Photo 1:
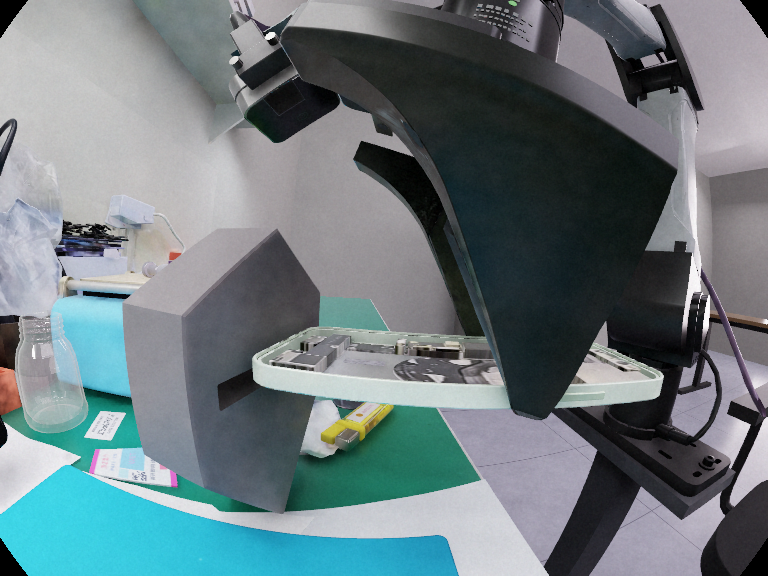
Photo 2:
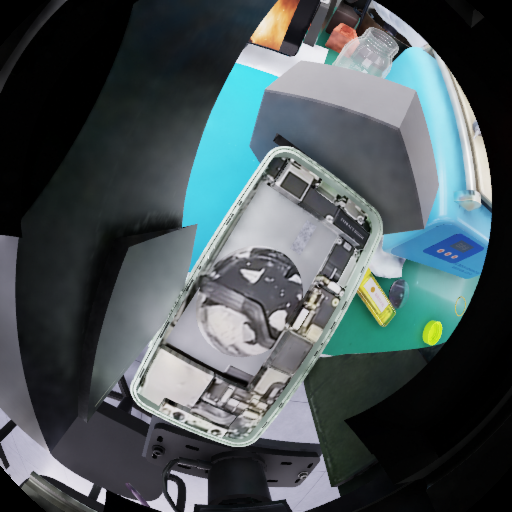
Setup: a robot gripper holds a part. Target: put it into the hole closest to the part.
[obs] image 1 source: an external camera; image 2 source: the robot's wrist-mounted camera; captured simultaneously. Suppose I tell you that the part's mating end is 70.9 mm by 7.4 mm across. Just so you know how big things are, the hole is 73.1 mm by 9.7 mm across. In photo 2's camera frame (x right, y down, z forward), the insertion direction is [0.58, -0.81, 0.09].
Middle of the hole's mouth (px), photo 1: (273, 368)
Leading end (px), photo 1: (284, 347)
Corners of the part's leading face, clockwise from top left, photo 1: (248, 356), (308, 326), (308, 341), (249, 377)
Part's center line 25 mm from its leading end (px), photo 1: (342, 354)
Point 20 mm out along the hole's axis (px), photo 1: (316, 377)
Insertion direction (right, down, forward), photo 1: [-0.98, -0.08, 0.19]
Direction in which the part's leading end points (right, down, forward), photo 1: [-0.99, -0.06, 0.12]
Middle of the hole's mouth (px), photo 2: (328, 178)
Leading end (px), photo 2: (336, 181)
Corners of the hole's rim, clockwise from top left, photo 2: (276, 132), (379, 219), (369, 221), (272, 141)
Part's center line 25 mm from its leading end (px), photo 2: (315, 221)
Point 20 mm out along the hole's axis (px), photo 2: (310, 205)
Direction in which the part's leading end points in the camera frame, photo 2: [0.52, -0.85, 0.10]
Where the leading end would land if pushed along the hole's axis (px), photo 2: (340, 176)
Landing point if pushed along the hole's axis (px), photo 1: (276, 346)
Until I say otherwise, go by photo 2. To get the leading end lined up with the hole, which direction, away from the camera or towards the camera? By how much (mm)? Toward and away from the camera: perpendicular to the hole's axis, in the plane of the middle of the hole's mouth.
8.5 mm away
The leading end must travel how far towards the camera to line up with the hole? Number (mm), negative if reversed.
-8.5
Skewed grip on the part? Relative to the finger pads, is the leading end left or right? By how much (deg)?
1° right
